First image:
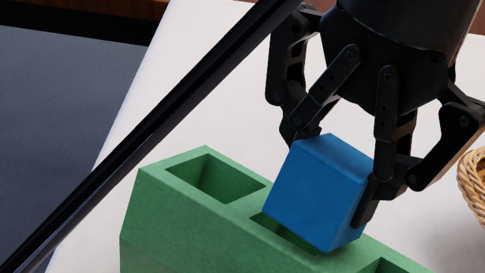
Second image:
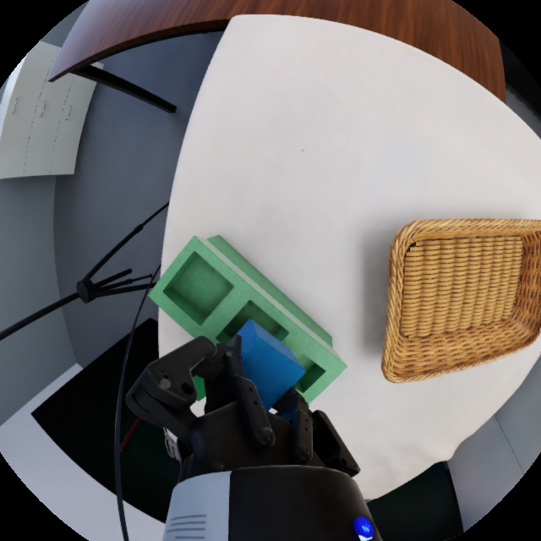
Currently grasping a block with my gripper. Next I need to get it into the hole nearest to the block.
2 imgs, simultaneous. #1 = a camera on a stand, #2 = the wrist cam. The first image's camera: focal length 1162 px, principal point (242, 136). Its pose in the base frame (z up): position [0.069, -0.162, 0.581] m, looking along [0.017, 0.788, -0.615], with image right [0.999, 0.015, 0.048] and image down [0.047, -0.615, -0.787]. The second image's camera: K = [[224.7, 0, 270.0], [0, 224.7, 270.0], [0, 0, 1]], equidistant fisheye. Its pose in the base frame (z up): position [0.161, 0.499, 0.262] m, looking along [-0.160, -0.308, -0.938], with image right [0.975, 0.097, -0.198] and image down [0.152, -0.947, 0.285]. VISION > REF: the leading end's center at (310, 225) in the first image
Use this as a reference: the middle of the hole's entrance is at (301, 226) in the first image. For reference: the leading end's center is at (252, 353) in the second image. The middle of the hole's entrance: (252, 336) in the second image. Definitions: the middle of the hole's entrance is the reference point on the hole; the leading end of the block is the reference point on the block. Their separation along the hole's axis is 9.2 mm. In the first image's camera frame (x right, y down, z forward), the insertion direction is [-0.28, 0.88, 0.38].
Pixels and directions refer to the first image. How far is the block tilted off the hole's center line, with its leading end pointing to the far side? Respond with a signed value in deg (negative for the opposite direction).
-4

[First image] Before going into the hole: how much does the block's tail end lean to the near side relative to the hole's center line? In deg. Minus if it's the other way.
-4

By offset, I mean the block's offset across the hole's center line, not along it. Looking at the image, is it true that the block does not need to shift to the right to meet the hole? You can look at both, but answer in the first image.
Yes

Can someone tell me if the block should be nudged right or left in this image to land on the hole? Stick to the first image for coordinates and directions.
It should be nudged left.

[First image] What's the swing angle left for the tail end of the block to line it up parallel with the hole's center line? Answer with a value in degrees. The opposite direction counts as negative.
6

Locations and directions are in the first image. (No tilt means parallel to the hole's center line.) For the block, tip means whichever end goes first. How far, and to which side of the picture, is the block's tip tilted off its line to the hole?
6° to the left

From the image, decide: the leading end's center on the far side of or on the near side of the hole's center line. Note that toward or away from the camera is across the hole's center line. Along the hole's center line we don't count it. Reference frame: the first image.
Near side
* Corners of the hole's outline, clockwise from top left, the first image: (248, 218), (289, 198), (353, 234), (314, 256)
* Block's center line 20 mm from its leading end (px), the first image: (324, 197)
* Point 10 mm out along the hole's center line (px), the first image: (306, 212)
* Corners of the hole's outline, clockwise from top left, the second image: (249, 299), (289, 332), (254, 368), (215, 338)
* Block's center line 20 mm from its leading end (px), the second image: (255, 363)
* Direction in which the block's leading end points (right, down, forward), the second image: [-0.19, -0.05, 0.98]
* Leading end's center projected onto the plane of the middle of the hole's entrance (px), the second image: (252, 349)
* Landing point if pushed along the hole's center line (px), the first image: (306, 237)

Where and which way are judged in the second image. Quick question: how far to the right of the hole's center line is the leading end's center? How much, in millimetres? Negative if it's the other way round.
0.9
